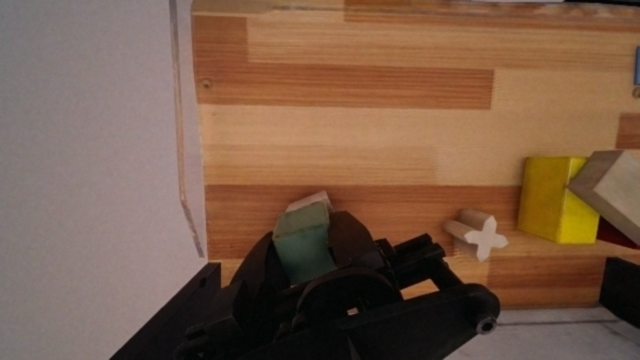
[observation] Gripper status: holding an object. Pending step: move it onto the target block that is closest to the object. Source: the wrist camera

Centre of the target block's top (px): (314, 225)
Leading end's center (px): (308, 228)
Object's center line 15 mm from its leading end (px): (308, 241)
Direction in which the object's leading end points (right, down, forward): [-0.05, -0.24, 0.97]
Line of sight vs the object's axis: 27.6°
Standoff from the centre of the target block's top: 3.1 mm
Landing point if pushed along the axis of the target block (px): (308, 226)
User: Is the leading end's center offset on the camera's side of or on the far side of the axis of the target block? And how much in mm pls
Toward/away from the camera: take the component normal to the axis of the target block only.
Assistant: 0.7 mm to the far side
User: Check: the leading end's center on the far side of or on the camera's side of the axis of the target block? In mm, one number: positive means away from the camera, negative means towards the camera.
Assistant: 0.7
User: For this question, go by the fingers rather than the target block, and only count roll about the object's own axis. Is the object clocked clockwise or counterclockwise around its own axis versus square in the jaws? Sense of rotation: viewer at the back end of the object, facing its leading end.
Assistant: Clockwise
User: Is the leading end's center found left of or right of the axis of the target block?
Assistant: Left
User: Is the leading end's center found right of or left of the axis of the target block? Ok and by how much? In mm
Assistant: 3.5 mm left
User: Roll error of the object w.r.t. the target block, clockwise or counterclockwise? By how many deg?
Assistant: 5.8° clockwise
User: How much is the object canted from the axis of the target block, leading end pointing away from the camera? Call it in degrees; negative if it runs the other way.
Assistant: -8.7
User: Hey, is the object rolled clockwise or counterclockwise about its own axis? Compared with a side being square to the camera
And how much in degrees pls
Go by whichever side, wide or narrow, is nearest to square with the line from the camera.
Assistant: 17.0° counterclockwise
